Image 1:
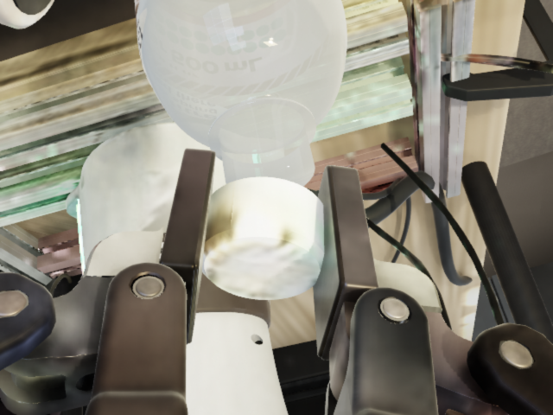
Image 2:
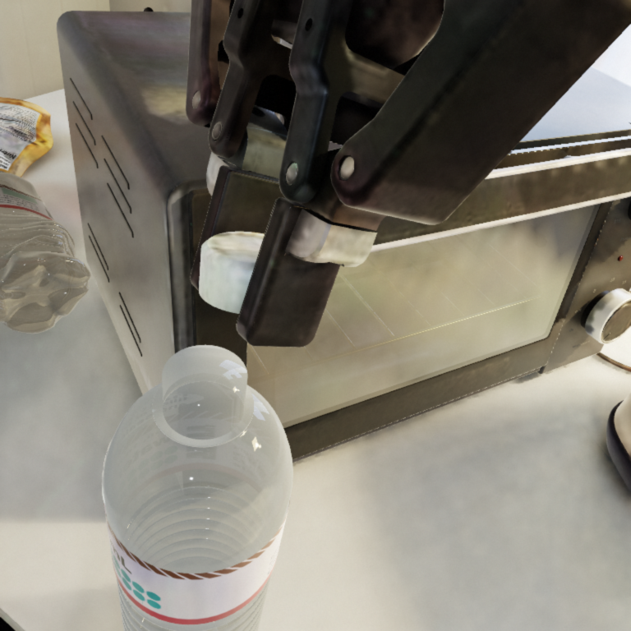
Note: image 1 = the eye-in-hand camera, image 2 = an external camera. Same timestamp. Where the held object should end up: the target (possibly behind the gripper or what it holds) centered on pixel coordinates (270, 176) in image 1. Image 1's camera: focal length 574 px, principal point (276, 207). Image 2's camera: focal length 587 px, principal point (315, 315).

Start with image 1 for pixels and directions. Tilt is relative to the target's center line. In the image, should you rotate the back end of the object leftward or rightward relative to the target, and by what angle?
Rightward, 11°

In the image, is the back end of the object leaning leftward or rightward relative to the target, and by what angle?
Leftward, 11°

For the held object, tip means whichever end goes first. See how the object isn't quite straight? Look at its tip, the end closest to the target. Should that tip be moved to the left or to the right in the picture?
Left

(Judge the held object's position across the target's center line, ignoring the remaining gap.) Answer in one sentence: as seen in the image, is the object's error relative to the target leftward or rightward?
Its error is leftward.

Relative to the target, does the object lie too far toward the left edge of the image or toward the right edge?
It lies too far toward the left edge.

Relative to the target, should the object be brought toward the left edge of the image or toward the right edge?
It should be brought toward the right edge.

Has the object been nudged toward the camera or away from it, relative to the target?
Toward it

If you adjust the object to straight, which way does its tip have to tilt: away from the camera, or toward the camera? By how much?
Toward the camera, 10 degrees
